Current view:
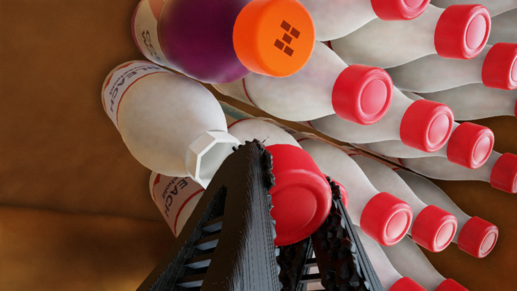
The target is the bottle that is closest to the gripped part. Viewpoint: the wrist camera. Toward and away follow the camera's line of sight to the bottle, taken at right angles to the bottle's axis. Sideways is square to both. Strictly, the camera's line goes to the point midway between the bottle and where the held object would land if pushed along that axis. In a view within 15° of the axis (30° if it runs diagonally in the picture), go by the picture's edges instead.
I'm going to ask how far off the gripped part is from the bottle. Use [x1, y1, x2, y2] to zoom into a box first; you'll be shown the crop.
[120, 50, 320, 250]
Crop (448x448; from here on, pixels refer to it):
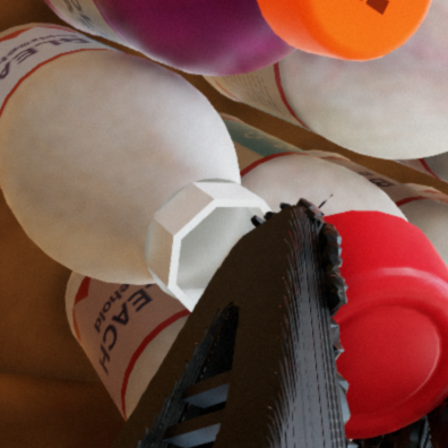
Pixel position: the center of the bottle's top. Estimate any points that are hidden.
[231, 260]
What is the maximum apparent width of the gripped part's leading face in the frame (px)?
204
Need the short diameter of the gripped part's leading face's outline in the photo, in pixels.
157
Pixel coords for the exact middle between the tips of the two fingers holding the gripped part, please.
[363, 262]
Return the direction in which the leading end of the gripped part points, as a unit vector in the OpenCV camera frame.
[-0.24, -0.49, 0.84]
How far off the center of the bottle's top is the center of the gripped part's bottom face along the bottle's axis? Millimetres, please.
31.1 mm
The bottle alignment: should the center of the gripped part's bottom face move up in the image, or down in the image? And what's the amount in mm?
6.3 mm down
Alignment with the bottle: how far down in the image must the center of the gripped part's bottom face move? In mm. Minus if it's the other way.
6.3
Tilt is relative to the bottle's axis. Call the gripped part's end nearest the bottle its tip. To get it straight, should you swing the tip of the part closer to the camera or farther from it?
closer
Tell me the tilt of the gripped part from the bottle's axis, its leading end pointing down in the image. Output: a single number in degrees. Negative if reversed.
-18
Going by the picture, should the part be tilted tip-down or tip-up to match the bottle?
tip-down
